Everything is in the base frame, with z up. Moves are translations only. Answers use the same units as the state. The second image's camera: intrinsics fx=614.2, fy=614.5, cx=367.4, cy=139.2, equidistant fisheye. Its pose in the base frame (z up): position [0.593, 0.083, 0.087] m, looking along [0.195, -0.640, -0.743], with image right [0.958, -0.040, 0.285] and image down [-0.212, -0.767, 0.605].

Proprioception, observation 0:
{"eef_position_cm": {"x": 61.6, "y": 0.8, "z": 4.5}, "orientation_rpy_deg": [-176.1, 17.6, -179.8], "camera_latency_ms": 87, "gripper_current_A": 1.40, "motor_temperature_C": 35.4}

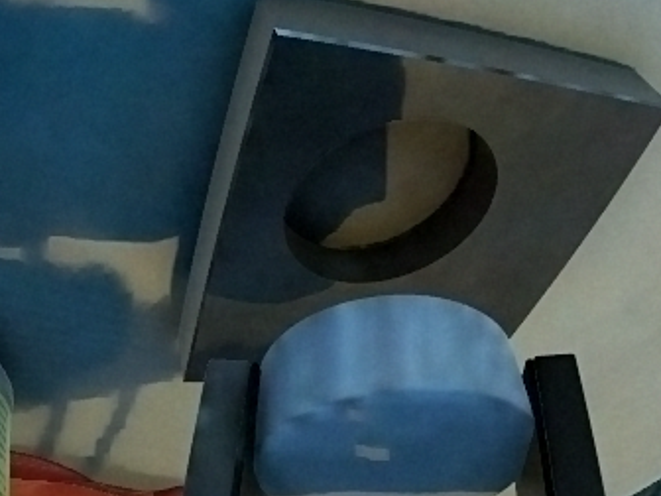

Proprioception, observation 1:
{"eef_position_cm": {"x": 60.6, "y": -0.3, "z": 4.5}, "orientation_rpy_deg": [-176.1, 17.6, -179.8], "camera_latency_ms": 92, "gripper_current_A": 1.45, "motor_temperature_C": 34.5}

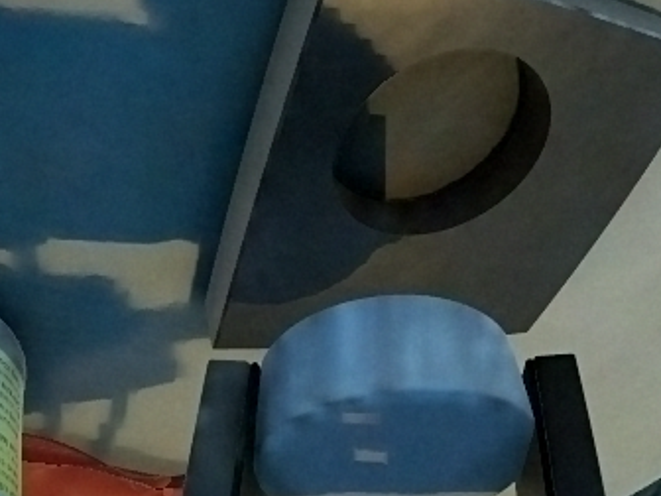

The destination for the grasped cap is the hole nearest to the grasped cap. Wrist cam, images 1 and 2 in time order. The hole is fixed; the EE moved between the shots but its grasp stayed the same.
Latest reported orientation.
[-176.1, 17.6, -179.8]
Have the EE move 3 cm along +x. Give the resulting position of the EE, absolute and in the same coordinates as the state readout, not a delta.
{"x": 63.6, "y": -0.3, "z": 4.5}
